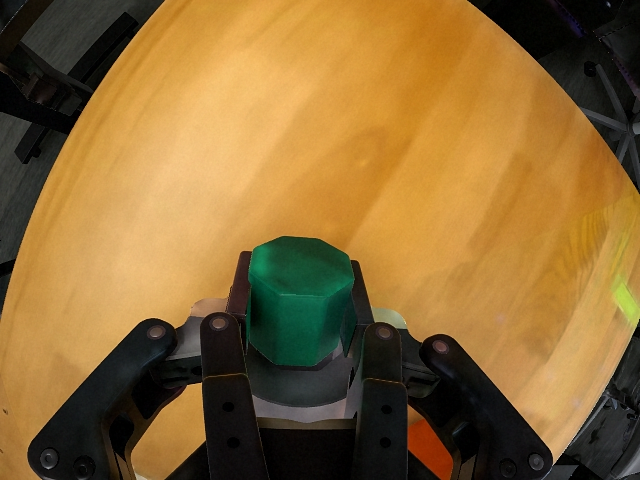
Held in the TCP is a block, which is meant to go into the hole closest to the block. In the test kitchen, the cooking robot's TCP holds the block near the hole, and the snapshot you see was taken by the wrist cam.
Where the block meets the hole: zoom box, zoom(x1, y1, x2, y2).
zoom(220, 240, 390, 410)
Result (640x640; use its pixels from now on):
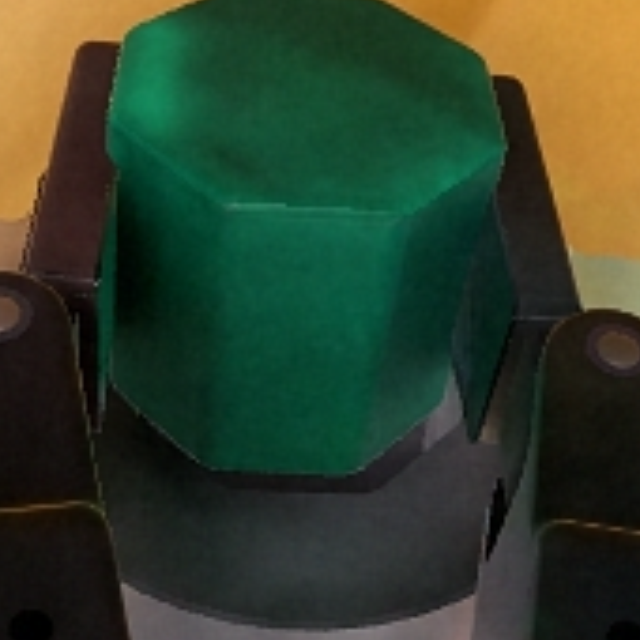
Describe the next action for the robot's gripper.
Shift the block 2.3 mm right and 1.6 mm to the far side. Then slide it straight in.
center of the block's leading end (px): (277, 348)
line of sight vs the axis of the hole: 43°
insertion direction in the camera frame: [-0.12, 0.86, 0.49]
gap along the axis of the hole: 4.1 mm
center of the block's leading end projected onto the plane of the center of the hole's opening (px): (275, 371)
